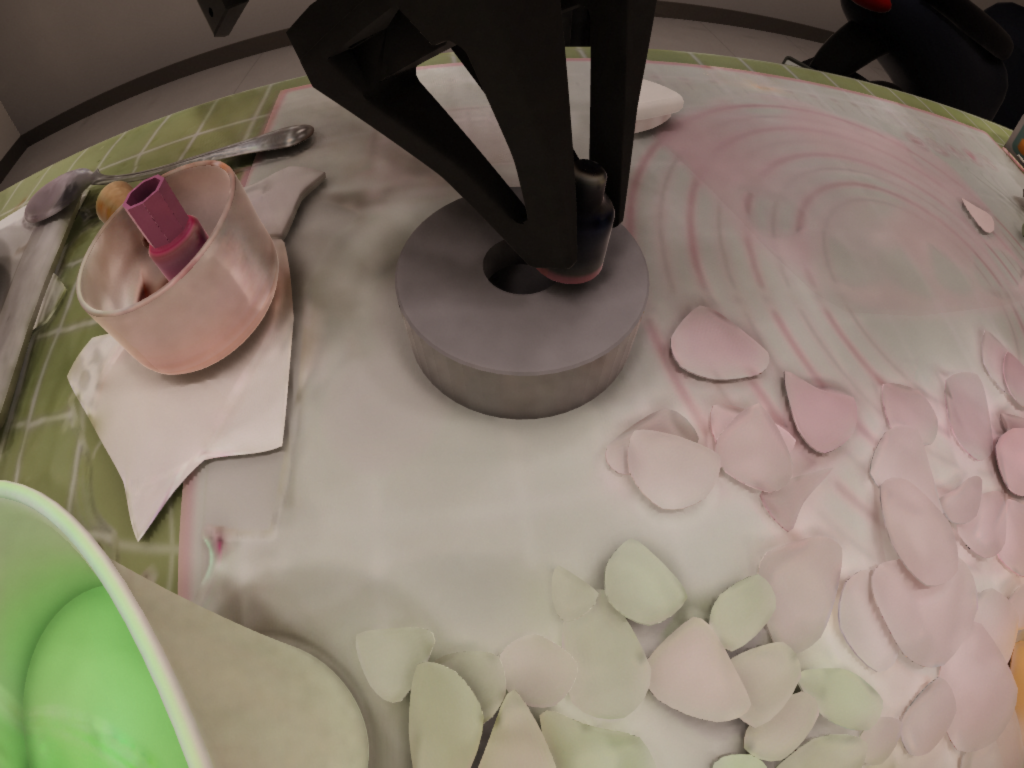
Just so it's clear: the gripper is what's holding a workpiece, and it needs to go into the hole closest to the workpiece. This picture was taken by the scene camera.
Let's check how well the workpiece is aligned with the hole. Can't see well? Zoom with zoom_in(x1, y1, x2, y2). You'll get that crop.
zoom_in(450, 80, 690, 320)
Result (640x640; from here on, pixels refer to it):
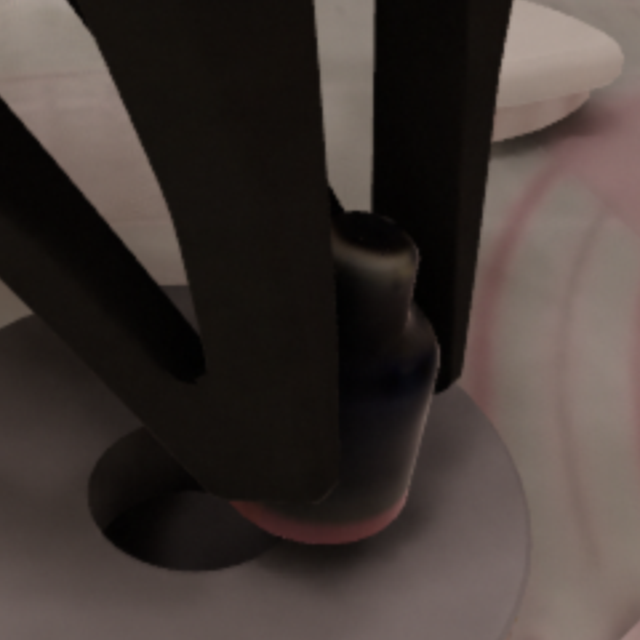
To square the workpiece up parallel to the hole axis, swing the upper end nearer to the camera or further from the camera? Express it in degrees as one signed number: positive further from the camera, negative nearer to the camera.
1
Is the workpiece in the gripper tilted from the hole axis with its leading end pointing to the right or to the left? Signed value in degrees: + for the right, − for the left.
-5
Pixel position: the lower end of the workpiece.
(310, 471)
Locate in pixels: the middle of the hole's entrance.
(193, 490)
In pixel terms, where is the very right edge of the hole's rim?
(299, 498)
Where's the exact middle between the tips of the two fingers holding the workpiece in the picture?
(343, 442)
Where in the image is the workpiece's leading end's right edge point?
(407, 486)
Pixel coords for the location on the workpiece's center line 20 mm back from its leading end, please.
(345, 330)
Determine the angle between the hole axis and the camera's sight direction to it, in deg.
43 deg
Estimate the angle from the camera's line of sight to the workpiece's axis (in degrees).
44 deg
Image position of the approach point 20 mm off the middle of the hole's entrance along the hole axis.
(196, 349)
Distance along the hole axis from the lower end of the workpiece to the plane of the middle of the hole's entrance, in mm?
4 mm
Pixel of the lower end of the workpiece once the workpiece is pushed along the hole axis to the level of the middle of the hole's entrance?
(307, 497)
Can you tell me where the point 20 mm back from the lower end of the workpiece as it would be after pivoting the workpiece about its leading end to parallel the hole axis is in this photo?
(326, 326)
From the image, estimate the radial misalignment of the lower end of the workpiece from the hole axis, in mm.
12 mm
